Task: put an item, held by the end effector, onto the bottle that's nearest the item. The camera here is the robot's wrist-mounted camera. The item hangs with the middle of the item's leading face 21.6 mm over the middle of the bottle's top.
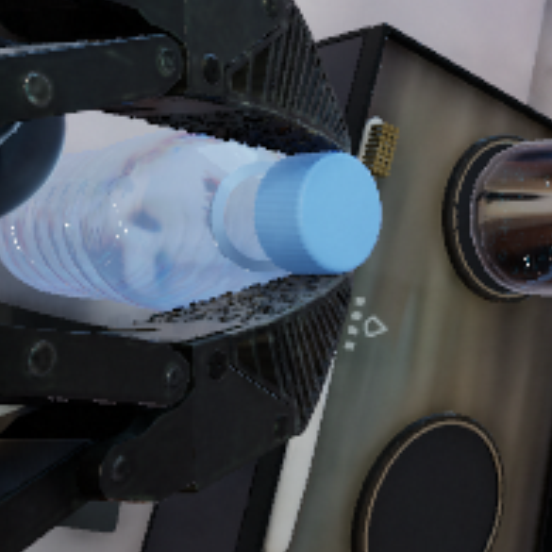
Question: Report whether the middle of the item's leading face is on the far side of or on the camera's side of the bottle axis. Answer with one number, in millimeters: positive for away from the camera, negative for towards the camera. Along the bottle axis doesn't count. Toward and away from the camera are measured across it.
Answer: -8.8
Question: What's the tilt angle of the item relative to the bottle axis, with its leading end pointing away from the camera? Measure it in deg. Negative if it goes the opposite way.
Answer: -15
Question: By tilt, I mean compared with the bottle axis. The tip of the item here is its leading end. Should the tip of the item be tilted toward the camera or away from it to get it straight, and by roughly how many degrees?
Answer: Away from the camera, 15°
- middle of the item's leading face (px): (300, 214)
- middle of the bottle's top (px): (286, 215)
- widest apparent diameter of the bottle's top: 90 px
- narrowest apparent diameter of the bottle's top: 83 px
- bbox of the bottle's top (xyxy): [242, 170, 325, 260]
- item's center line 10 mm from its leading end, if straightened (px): (323, 213)
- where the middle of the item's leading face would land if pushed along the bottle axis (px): (256, 216)
